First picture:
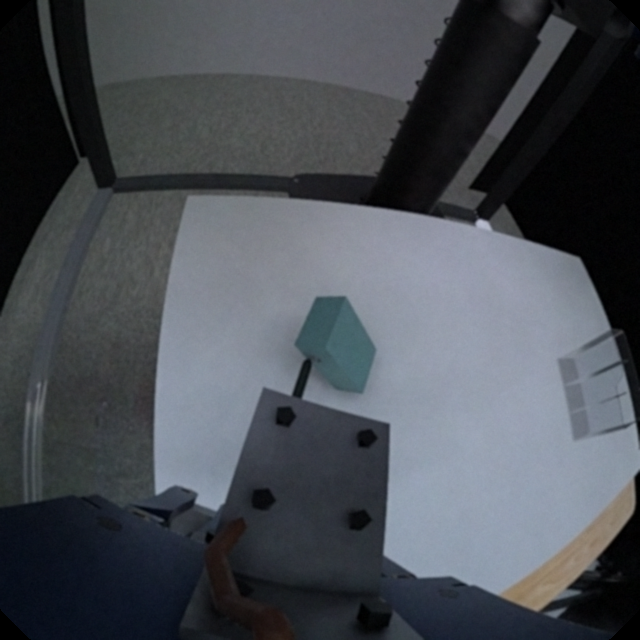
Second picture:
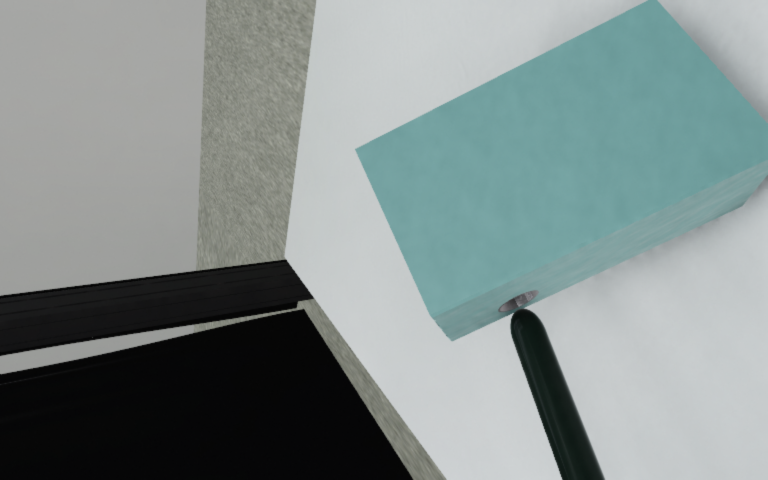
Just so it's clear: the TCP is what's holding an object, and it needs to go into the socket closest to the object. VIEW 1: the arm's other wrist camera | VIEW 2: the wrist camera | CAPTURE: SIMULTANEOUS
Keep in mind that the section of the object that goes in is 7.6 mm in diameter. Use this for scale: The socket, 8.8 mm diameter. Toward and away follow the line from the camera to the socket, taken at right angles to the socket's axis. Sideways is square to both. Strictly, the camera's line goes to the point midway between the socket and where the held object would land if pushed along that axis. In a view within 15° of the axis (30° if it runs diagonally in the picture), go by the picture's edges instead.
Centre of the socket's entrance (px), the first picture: (315,359)
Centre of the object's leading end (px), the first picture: (308,359)
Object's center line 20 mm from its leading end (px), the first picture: (301,382)
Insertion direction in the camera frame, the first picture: [0.35, -0.80, 0.49]
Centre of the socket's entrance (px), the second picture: (518,301)
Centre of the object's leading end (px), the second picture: (519,309)
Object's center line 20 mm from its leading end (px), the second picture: (551,393)
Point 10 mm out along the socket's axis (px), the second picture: (540,342)
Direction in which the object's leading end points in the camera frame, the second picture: [-0.19, -0.79, 0.58]
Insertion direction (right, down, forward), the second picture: [-0.36, -0.83, 0.43]
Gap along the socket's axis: 1 mm
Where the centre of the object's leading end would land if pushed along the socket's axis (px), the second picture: (518,307)
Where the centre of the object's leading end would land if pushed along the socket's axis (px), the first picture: (309,358)

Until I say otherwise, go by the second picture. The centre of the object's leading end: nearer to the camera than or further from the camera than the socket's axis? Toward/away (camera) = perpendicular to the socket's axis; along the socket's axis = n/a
Further

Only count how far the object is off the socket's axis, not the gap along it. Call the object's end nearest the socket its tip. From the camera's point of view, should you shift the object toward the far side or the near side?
The near side

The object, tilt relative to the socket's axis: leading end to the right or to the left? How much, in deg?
7° right

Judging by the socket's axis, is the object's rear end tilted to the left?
Yes

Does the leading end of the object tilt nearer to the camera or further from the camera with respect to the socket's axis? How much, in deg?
12° further
